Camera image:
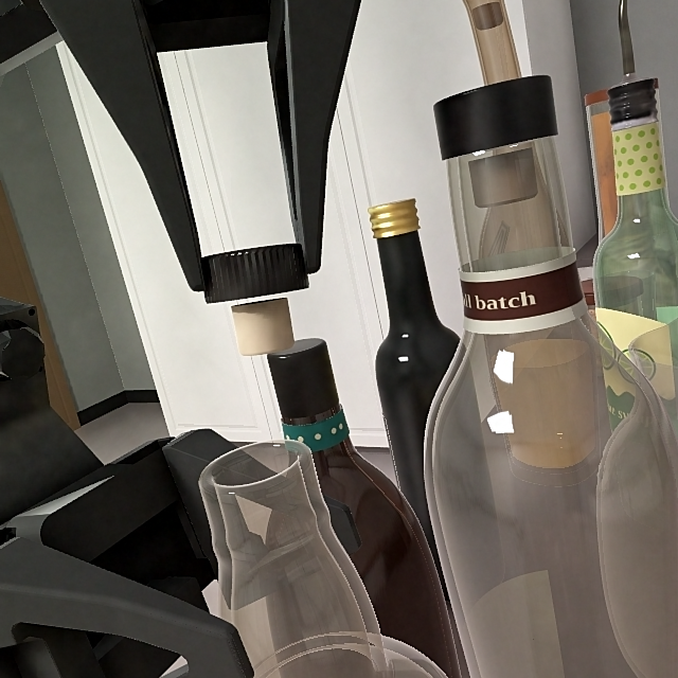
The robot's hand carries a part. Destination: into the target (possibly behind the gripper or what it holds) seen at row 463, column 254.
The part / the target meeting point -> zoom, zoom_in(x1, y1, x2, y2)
zoom_in(90, 240, 420, 570)
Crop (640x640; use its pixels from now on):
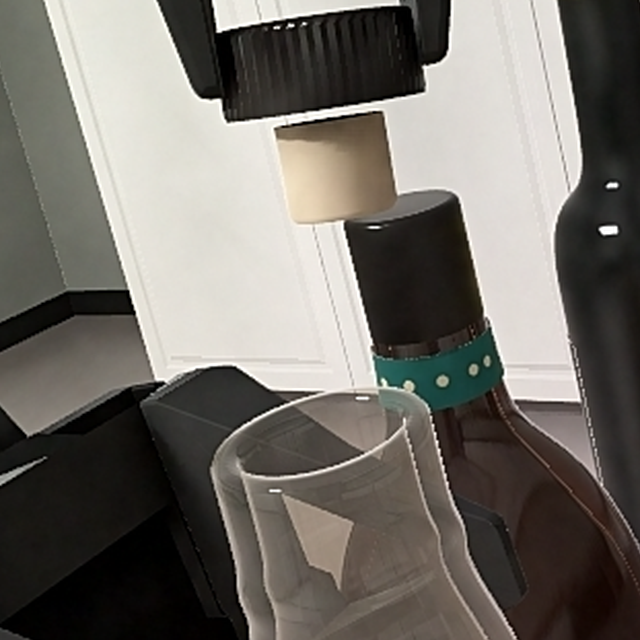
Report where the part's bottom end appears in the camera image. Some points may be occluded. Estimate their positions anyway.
(344, 214)
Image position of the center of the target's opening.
(320, 433)
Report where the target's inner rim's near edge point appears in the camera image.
(325, 468)
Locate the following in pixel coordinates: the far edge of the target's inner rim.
(315, 403)
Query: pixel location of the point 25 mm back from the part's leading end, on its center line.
(315, 36)
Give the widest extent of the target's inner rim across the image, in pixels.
174 px
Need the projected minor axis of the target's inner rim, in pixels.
65 px
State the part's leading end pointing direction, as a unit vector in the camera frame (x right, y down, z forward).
[0.15, 0.98, 0.11]
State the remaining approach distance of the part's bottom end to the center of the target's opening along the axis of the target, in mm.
25.8 mm
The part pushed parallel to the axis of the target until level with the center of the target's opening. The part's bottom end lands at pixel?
(386, 382)
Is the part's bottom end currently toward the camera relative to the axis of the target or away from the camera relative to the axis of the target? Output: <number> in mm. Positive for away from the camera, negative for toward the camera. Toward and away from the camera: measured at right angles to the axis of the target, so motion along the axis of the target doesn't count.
12.0
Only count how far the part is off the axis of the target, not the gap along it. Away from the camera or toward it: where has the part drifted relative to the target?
Away from it
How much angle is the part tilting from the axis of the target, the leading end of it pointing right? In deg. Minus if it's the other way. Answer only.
-5
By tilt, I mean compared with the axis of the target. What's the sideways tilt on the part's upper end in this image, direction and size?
Right, 5°
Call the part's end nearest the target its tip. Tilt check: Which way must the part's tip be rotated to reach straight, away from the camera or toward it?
The tip must be rotated 6° away from the camera.
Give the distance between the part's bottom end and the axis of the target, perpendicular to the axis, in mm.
16.0 mm
